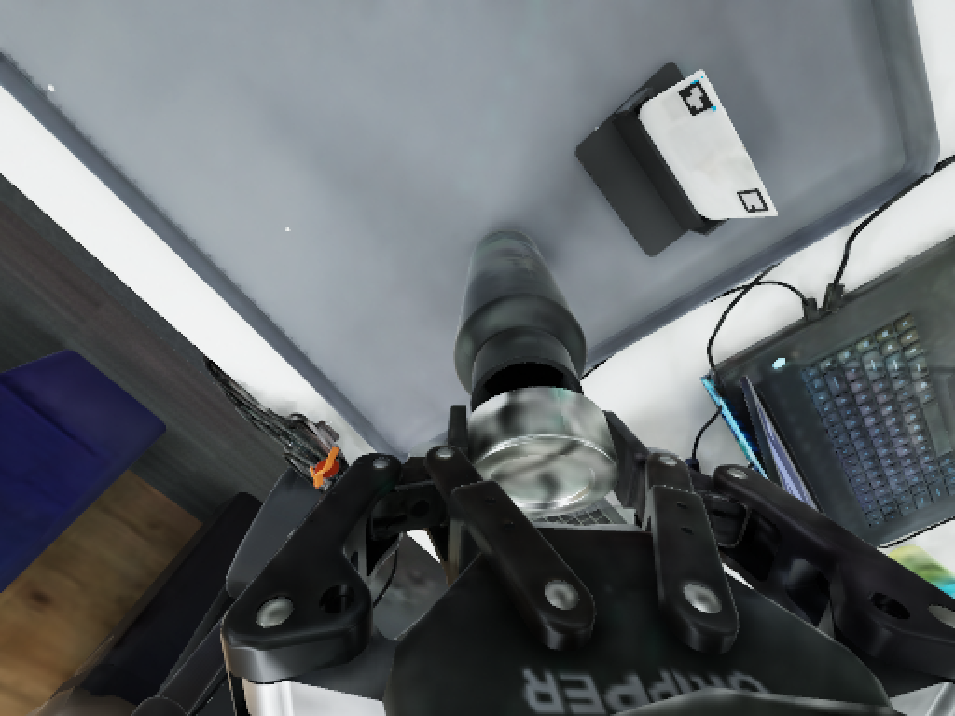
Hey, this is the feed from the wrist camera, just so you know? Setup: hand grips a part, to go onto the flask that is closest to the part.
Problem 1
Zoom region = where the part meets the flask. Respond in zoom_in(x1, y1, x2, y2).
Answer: zoom_in(410, 340, 620, 550)
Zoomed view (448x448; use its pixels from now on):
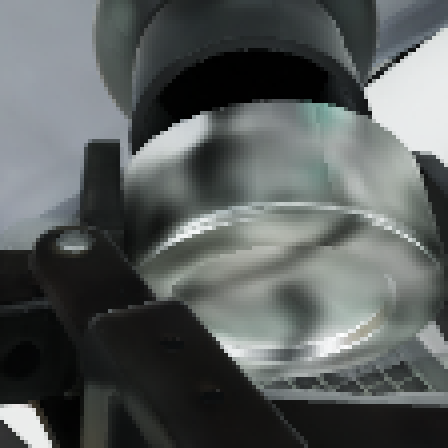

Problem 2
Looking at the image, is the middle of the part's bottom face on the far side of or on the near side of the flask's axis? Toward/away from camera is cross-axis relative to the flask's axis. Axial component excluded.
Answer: far side

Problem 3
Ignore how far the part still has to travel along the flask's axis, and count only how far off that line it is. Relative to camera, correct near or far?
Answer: Near

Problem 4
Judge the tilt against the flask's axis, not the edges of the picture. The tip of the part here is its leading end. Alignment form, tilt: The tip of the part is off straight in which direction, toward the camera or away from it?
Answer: The tip is off straight by 16° toward the camera.
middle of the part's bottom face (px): [265, 199]
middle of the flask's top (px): [251, 143]
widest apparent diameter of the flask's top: 246 px
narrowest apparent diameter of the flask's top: 202 px
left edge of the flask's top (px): [130, 161]
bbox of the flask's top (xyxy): [128, 35, 374, 238]
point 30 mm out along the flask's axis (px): [267, 242]
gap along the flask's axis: 0.013 m
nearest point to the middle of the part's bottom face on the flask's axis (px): [257, 181]
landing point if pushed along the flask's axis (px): [259, 161]
